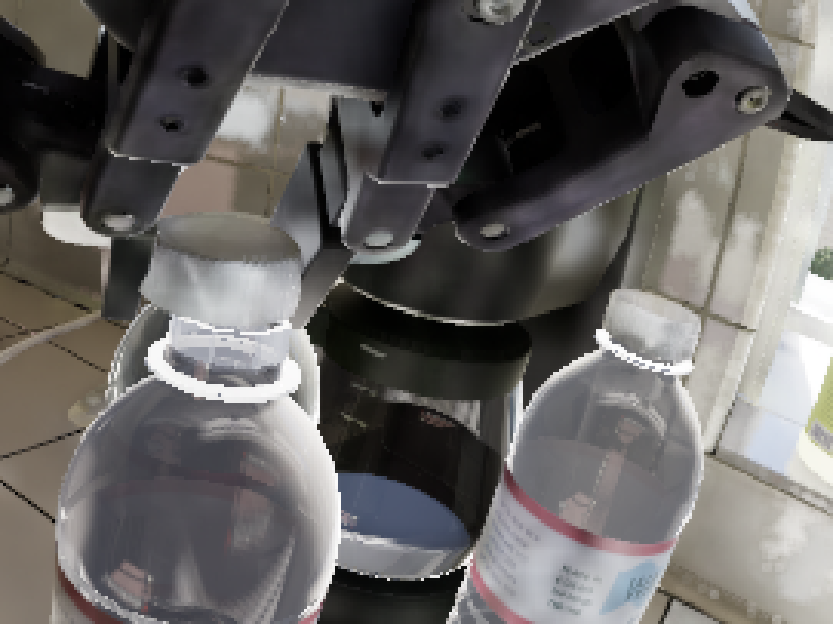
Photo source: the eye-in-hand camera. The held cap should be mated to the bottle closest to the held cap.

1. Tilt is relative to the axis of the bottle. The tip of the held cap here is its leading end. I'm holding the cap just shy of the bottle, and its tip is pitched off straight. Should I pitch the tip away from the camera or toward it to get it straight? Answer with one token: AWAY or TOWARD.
TOWARD
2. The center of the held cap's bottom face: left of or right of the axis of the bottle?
Left
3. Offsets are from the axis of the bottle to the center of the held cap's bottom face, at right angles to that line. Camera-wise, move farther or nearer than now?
Farther
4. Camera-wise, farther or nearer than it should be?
Nearer
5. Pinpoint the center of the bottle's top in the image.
[231, 312]
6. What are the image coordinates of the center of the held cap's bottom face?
[218, 293]
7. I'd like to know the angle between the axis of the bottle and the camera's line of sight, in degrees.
71
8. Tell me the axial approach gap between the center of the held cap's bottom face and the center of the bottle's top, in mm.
6.2
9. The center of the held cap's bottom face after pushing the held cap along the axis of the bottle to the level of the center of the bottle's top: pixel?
[214, 324]
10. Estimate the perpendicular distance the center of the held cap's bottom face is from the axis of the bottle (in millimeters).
8.8
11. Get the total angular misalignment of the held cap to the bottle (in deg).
4
